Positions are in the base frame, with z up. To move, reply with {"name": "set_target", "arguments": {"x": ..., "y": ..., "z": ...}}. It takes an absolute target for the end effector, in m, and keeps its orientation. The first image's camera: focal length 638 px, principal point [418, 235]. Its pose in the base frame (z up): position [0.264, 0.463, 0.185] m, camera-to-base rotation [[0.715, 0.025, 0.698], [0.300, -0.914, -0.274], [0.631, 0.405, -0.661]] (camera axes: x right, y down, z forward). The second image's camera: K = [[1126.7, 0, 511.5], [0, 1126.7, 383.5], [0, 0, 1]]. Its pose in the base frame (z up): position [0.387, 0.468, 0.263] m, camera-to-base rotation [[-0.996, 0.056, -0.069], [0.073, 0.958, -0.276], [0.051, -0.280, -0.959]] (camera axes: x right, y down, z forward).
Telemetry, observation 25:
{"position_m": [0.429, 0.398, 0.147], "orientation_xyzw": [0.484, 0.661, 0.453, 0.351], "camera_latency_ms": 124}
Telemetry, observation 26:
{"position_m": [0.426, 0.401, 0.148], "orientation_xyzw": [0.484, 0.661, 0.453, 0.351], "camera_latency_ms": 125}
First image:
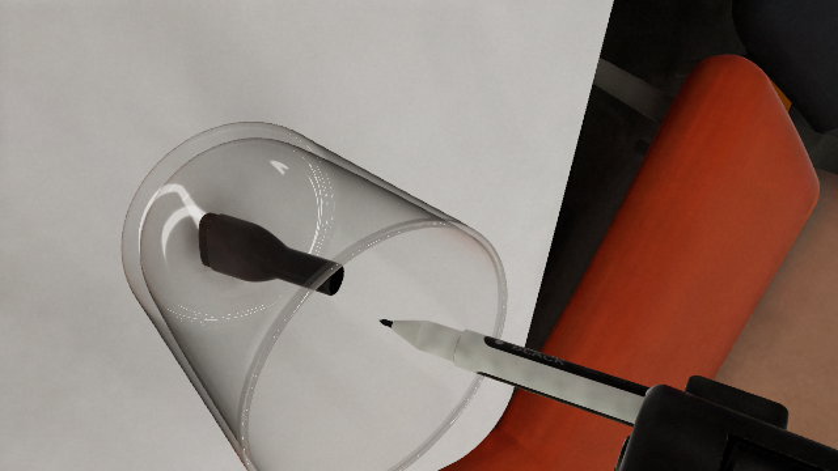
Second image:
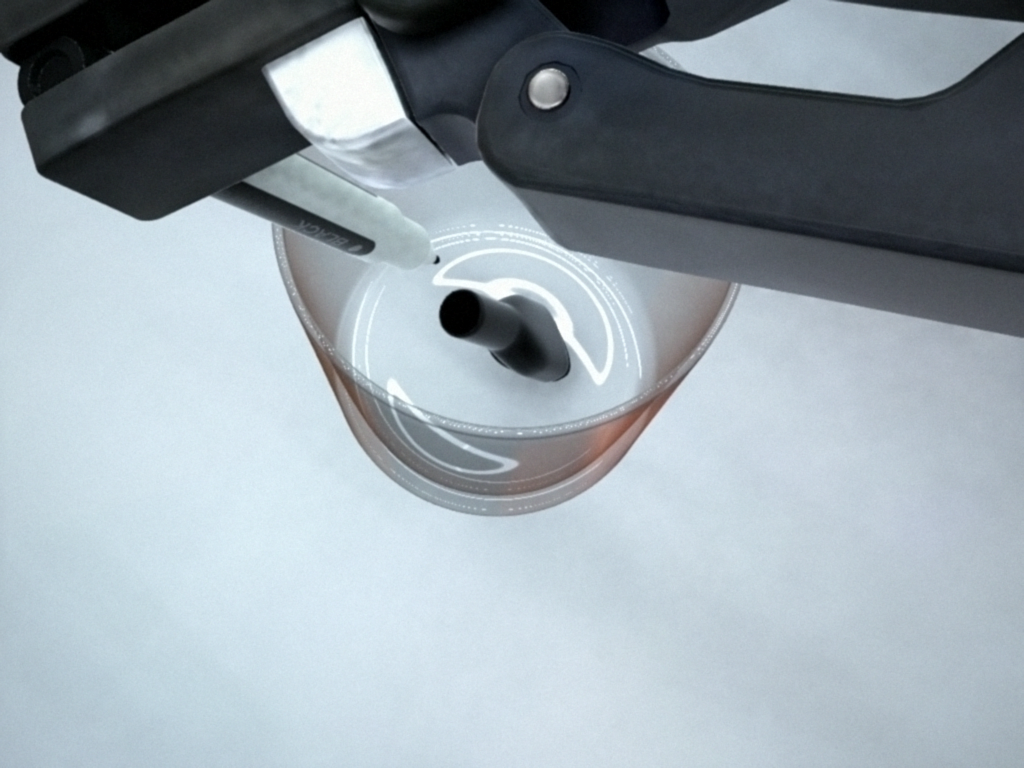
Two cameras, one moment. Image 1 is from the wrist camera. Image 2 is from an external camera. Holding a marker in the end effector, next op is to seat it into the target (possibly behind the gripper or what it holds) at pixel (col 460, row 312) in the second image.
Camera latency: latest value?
125 ms
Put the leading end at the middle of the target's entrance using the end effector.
{"name": "set_target", "arguments": {"x": 0.422, "y": 0.405, "z": 0.130}}
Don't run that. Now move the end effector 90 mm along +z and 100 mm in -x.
{"name": "set_target", "arguments": {"x": 0.326, "y": 0.401, "z": 0.238}}
